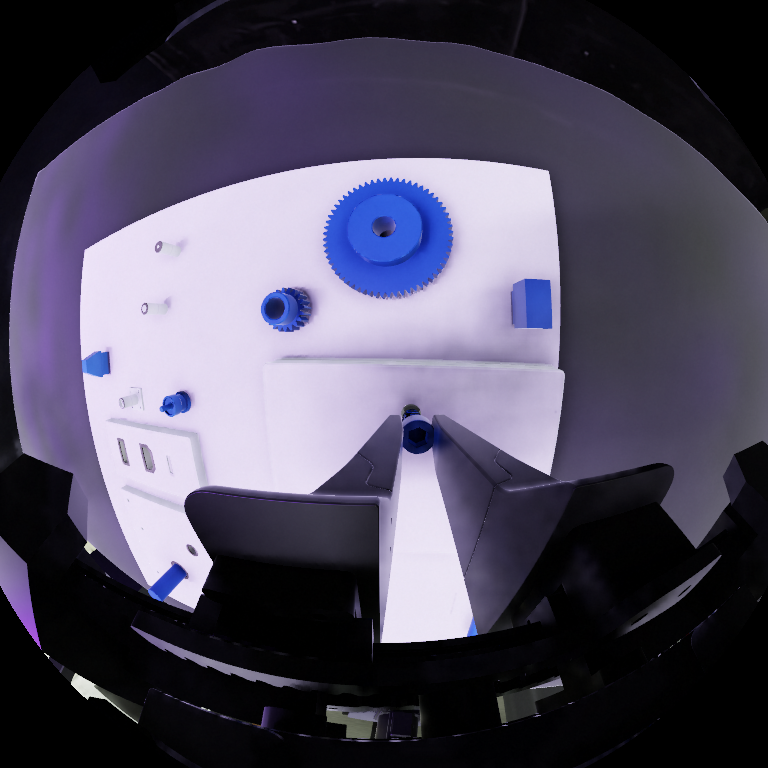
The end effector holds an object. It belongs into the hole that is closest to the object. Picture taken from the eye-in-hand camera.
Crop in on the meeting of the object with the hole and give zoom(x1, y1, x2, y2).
zoom(360, 360, 460, 460)
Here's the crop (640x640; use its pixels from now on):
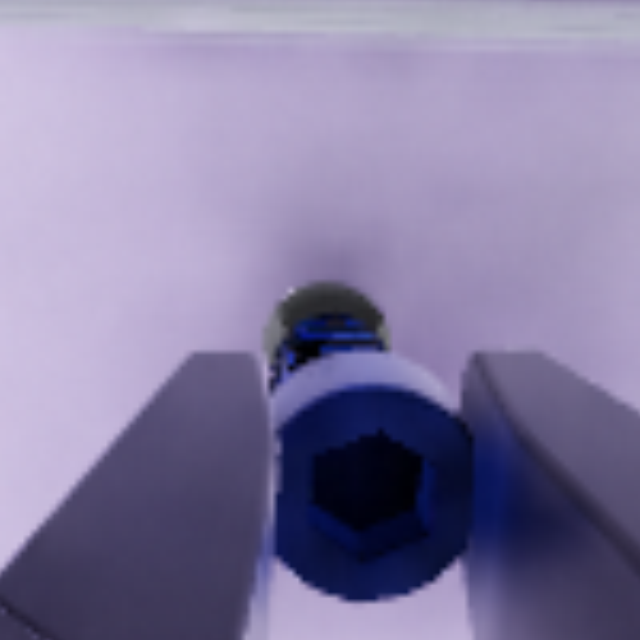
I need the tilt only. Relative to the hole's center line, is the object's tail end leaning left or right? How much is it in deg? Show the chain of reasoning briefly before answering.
Leading end at (330, 368)
20 mm back along its center line: (352, 453)
If it were straight, that would be at (320, 462)
The difference has a component of 31.0 px right
At about 16.88 px/mm, that's 31.0 / 16.88 = 1.8 mm
Its tail end leans asin(1.8 / 20) = 5° that way, so its leading end points left
Final answer: 5 degrees right
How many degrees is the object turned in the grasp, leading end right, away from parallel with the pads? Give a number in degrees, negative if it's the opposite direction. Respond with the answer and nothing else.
2
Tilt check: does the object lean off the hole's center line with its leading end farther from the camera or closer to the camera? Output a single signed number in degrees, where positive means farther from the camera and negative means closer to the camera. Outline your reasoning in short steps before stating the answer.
Leading end at (330, 368)
20 mm back along its center line: (352, 453)
If it were straight, that would be at (320, 462)
The difference has a component of 11.2 px closer to the camera
At about 15.95 px/mm, that's 11.2 / 15.95 = 0.7 mm
Its tail end leans asin(0.7 / 20) = 2° that way, so its leading end points farther from the camera
Final answer: 2
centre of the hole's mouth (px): (326, 344)
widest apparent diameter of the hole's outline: 125 px
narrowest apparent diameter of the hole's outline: 118 px
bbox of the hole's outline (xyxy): [264, 283, 389, 404]
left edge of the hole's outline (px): (264, 338)
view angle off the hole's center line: 15 degrees
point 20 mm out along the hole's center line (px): (317, 429)
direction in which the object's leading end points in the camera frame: [0.02, -0.14, 0.99]
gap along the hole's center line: 5.8 mm
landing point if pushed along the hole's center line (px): (332, 346)
